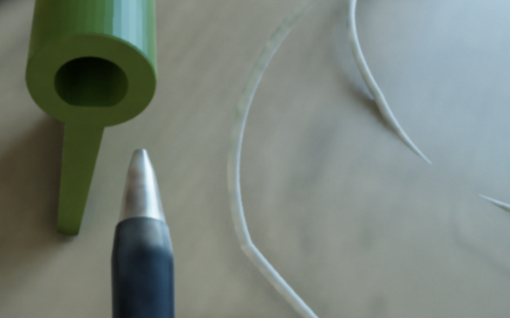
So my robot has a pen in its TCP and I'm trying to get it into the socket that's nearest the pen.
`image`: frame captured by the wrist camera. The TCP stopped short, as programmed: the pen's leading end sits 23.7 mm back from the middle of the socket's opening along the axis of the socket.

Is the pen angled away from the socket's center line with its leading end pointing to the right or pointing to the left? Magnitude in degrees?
0 degrees
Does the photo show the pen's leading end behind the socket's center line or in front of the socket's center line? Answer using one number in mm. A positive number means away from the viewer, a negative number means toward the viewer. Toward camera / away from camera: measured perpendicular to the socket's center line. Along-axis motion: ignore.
-6.1
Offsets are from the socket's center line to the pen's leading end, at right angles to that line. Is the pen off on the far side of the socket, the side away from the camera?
No
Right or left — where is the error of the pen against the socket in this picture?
Right
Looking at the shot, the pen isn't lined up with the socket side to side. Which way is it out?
Right
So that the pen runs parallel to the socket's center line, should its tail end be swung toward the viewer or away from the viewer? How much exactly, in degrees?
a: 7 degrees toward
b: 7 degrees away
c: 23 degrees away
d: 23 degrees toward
a
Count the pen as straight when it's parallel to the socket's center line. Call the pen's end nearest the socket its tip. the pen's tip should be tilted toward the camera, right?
no
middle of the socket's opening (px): (91, 84)
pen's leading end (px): (140, 152)
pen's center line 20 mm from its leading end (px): (140, 249)
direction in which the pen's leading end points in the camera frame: [-0.01, -0.85, 0.53]
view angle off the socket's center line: 45 degrees
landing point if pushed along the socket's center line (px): (140, 64)
